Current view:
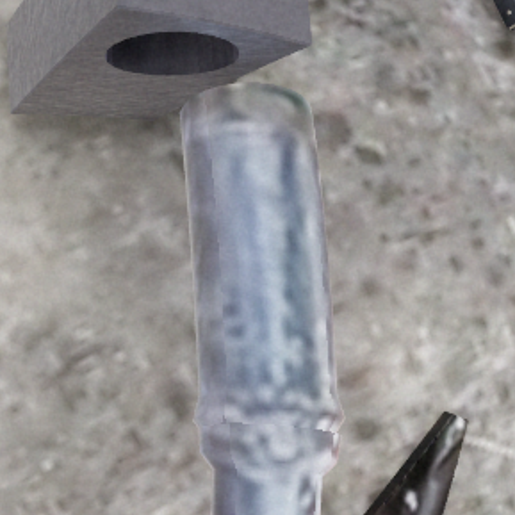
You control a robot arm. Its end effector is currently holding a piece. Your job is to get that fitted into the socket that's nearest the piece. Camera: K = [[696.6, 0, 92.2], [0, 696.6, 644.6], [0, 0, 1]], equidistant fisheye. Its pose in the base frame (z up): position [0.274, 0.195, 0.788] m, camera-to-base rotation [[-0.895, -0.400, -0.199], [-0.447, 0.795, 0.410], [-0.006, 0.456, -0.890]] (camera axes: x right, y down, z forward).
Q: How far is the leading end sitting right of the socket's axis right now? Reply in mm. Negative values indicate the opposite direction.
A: 15.6
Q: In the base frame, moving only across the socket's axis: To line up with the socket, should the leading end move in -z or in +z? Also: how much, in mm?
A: 3.7 mm -z
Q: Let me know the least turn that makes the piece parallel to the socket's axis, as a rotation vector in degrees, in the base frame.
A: [-11, -6, 0]
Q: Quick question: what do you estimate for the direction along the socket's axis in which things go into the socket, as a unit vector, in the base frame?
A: [0.49, -0.87, 0.00]
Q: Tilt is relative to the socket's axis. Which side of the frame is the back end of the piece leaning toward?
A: Right
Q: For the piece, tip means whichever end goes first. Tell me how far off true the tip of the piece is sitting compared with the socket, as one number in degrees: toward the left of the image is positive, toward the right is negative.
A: 3°
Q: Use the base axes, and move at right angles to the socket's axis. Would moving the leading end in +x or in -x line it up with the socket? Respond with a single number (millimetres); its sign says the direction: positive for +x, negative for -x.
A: 13.3
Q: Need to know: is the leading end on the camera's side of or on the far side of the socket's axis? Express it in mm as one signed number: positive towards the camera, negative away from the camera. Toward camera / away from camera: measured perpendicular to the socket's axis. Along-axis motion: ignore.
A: 1.1
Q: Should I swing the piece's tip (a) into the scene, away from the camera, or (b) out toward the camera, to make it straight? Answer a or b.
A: b
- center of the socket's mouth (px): (172, 55)
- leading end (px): (245, 114)
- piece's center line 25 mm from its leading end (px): (256, 210)
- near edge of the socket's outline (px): (166, 31)
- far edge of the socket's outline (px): (176, 75)
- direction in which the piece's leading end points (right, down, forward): [-0.05, -0.97, -0.24]
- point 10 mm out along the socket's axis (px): (174, 92)
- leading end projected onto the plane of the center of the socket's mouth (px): (241, 52)
